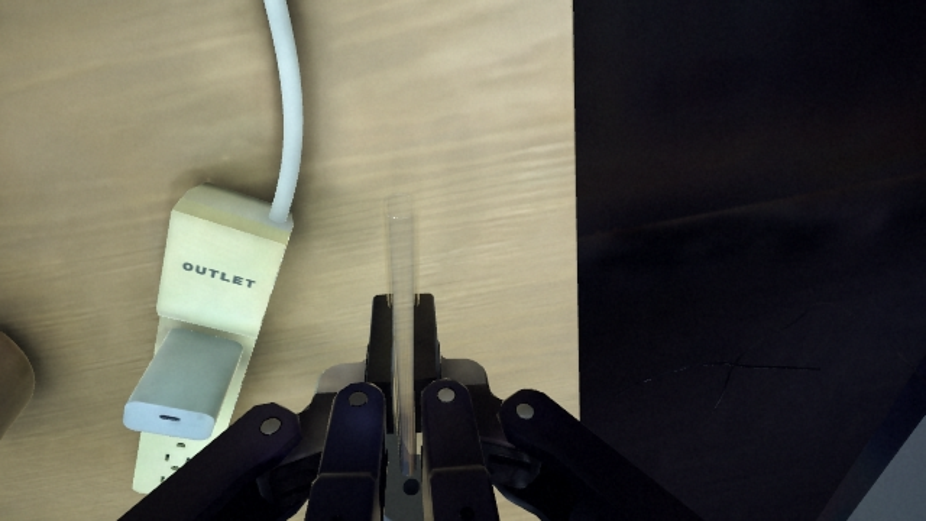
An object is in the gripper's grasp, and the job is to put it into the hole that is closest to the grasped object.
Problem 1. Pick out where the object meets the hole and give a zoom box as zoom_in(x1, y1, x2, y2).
zoom_in(330, 371, 480, 521)
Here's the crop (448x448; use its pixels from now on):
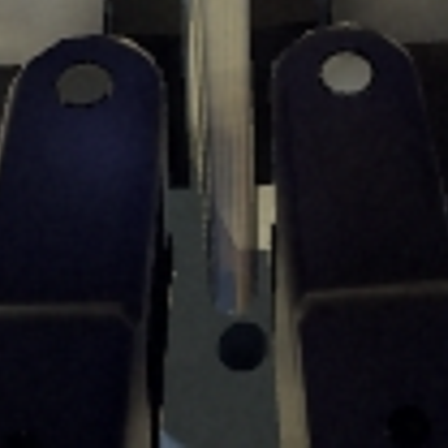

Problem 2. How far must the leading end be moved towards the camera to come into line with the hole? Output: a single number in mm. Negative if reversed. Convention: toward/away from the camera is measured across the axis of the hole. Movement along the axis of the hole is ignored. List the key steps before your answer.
Leading end at (233, 291), hole at (243, 346)
Gap along the axis ≈ 28.4 mm
Pushed straight in, it lands at (235, 364)
Its miss has a component of 17.7 px towards the camera
Scale that way ≈ 4.68 px/mm
Offset = 17.7 / 4.68 = 3.8 mm
=> -3.8

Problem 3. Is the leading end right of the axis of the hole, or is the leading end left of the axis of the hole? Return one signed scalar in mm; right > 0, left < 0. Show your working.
Leading end at (233, 291), hole at (243, 346)
Gap along the axis ≈ 28.4 mm
Pushed straight in, it lands at (235, 364)
Its miss has a component of 7.8 px left
Scale that way ≈ 4.79 px/mm
Offset = 7.8 / 4.79 = 1.6 mm
=> -1.6

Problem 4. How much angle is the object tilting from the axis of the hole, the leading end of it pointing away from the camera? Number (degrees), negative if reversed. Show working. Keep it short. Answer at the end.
If it were straight, the object would be seen about 30° from end-on
It's seen about 16° from end-on
Its back end leans 30 - 16 = 14° towards the camera, so its leading end points away from the camera
=> 14
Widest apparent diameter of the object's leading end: 51 px
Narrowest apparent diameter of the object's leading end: 47 px
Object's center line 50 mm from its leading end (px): (231, 203)
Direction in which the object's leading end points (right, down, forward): [-0.08, 0.64, 0.76]
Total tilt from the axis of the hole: 14°
